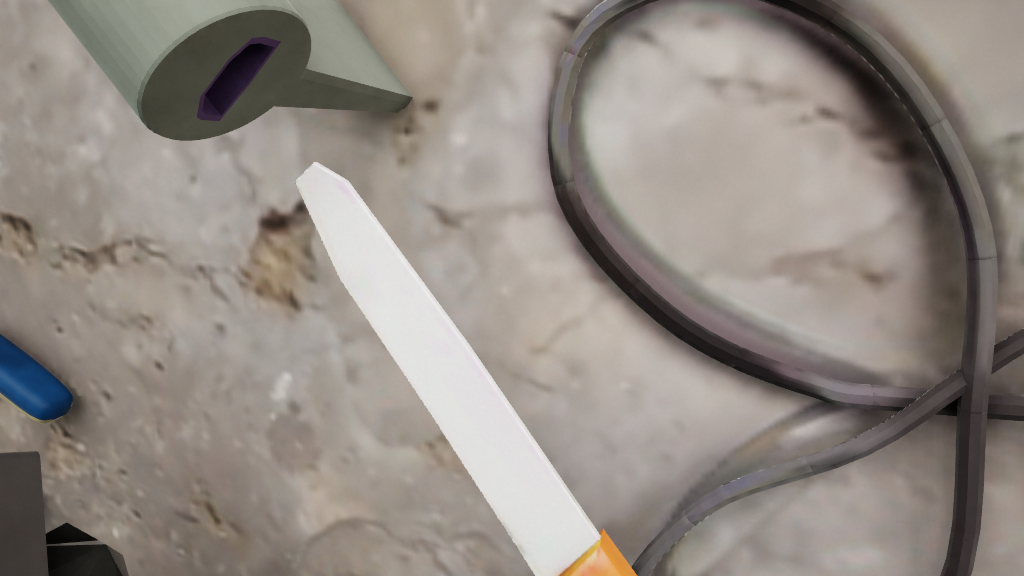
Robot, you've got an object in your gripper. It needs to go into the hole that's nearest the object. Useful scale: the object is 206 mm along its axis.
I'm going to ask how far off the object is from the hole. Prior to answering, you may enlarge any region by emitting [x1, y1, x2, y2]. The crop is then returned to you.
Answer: [90, 0, 460, 370]
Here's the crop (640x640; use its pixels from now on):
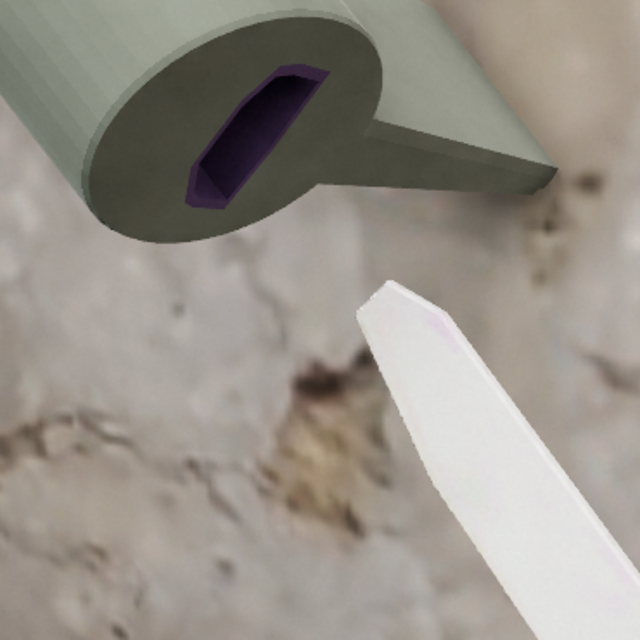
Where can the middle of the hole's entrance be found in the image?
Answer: (247, 139)
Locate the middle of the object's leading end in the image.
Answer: (373, 296)
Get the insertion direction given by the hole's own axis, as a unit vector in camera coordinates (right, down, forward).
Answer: [-0.62, -0.79, 0.00]
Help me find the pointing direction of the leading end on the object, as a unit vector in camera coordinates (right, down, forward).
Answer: [-0.56, -0.83, -0.01]
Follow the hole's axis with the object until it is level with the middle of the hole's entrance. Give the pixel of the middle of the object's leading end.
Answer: (283, 180)
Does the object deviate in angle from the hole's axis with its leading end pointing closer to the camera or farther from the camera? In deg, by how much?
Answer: 1° closer
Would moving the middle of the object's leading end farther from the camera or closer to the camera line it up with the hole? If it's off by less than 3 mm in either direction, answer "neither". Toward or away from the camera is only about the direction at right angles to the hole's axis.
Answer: Closer
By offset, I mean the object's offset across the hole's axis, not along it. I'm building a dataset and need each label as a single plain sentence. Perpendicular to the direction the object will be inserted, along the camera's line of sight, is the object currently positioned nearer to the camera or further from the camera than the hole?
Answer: It is positioned further from the camera.
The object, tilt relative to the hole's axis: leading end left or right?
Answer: Right
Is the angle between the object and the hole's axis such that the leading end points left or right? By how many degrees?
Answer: 3° right
